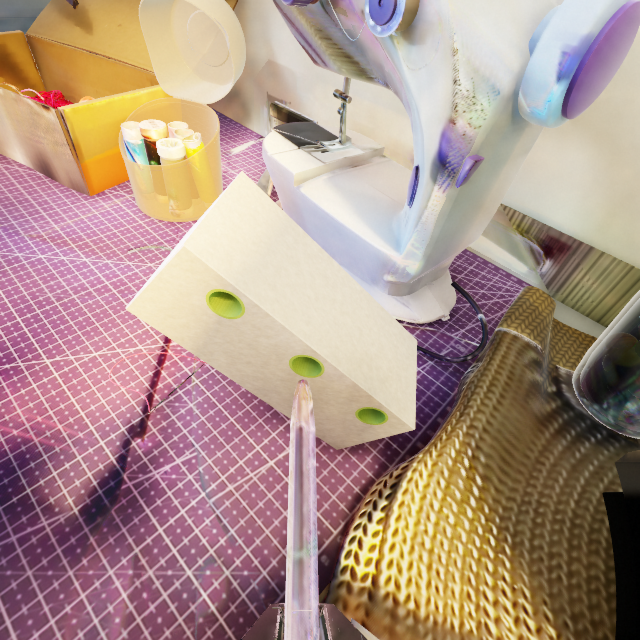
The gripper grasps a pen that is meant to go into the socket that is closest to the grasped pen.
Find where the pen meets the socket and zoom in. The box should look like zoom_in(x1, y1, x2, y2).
zoom_in(230, 310, 380, 460)
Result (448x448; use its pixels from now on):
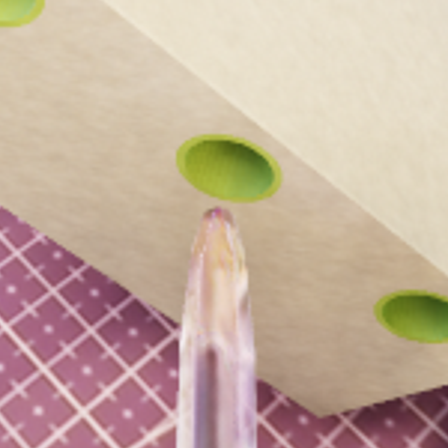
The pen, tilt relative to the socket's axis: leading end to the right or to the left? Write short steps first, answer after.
Leading end at (217, 207)
20 mm back along its center line: (217, 366)
If it were straight, that would be at (175, 357)
The difference has a component of 42.4 px to the right
At about 9.2 px/mm, that's 42.4 / 9.2 = 4.6 mm
Its back end leans asin(4.6 / 20) = 13° that way, so its leading end points to the left
So: Left
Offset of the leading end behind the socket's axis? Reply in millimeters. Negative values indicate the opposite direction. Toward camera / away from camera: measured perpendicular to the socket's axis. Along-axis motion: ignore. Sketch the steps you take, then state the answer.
Leading end at (217, 207), socket at (228, 169)
Gap along the axis ≈ 5.9 mm
Pushed straight in, it lands at (228, 169)
Its miss has a component of 0.1 px toward the viewer
Scale that way ≈ 4.75 px/mm
Offset = 0.1 / 4.75 = 0.0 mm
So: 0.0
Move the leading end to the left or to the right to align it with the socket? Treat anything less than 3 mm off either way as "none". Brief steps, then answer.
Leading end at (217, 207), socket at (228, 169)
Gap along the axis ≈ 5.9 mm
Pushed straight in, it lands at (228, 169)
Its miss has a component of 0.3 px to the left
Scale that way ≈ 8.04 px/mm
Offset = 0.3 / 8.04 = 0.0 mm
So: none
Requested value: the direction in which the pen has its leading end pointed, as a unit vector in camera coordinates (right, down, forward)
[-0.03, -0.76, 0.65]
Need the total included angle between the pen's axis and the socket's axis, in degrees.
13°
